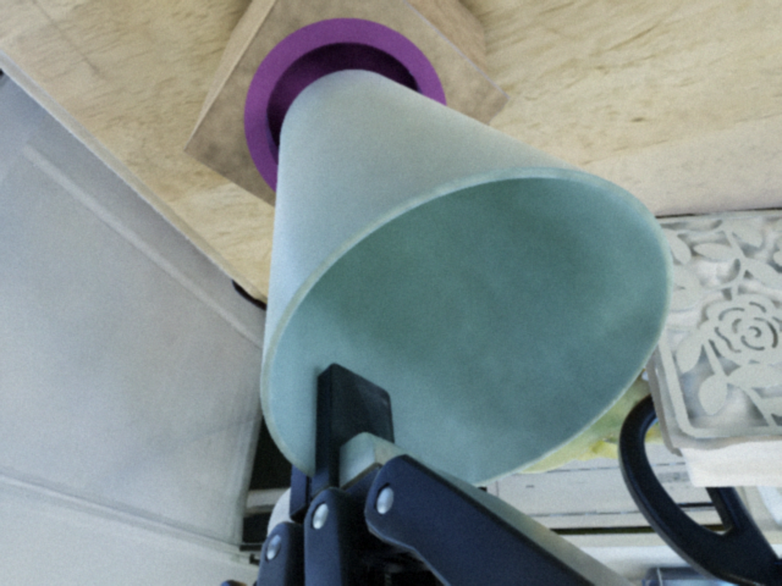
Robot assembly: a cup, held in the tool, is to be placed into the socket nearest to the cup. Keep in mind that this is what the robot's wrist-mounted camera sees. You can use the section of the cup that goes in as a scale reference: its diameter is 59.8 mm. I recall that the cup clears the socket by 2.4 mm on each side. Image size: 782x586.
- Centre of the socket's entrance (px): [348, 130]
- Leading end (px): [351, 142]
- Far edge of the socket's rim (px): [365, 202]
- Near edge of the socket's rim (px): [328, 44]
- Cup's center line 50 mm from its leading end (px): [383, 199]
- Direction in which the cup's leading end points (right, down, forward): [-0.27, -0.58, 0.77]
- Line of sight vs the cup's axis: 24 deg
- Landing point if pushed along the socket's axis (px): [350, 138]
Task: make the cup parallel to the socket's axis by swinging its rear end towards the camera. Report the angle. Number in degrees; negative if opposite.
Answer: 3
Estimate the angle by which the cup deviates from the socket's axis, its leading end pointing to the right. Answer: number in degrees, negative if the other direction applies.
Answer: -7
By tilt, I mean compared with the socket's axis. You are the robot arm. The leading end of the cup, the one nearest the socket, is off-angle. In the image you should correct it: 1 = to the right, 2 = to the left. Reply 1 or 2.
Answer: 1
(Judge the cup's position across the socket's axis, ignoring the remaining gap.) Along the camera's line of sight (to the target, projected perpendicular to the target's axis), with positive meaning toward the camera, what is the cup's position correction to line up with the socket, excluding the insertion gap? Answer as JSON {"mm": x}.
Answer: {"mm": 3}
